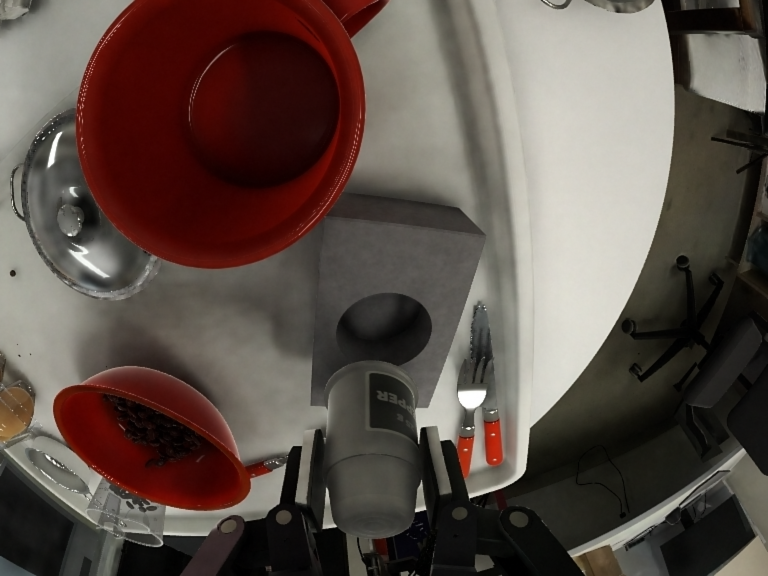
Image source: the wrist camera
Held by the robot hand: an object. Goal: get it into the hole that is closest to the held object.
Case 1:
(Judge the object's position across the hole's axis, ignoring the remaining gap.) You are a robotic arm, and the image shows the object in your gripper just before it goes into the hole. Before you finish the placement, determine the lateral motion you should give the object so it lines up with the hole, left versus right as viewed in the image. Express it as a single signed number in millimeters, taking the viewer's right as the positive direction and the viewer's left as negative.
+11.5 mm
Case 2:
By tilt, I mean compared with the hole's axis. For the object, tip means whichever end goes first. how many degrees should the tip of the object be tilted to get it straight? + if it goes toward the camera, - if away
+7.5°
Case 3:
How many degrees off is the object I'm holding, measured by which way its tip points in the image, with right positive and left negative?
4.2°
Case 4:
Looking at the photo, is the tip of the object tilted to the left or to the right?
To the right.
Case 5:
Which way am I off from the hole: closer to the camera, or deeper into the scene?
Deeper into the scene.
